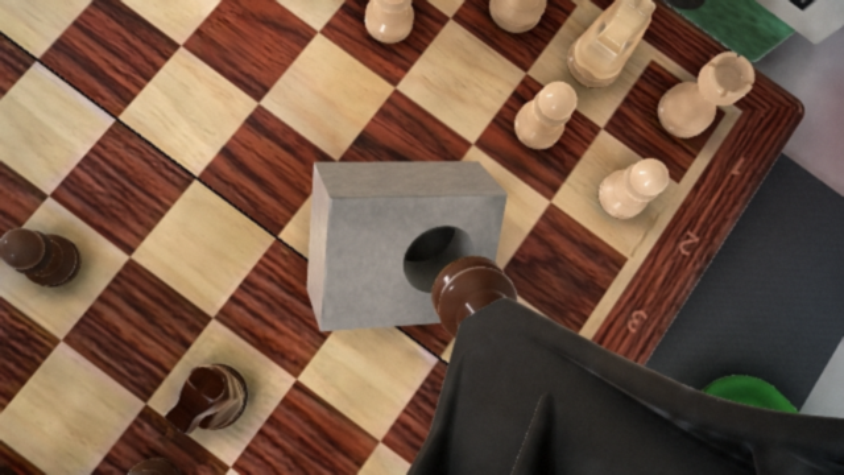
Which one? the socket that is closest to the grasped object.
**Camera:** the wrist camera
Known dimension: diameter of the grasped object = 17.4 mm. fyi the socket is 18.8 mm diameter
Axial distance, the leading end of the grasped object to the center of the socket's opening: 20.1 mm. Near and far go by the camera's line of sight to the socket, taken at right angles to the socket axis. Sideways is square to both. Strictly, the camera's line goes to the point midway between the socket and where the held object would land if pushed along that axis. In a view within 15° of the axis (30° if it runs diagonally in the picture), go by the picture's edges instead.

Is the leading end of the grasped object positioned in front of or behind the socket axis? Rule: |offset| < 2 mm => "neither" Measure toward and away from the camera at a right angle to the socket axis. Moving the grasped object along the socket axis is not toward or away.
in front
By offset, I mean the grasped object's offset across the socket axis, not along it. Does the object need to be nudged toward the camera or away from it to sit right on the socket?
Away from it
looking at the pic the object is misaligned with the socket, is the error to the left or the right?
to the right
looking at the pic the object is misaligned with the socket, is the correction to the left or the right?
to the left
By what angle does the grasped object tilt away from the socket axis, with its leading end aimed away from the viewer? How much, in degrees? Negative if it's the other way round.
6
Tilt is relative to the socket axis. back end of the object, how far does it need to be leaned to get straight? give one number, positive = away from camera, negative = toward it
+6°
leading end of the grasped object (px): [469, 291]
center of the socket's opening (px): [440, 260]
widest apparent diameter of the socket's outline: 77 px
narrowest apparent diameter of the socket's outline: 63 px
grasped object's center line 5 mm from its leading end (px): [475, 302]
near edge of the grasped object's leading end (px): [451, 262]
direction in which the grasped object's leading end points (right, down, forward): [-0.23, -0.39, 0.89]
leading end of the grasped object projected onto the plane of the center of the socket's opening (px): [441, 247]
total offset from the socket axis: 3.5 mm
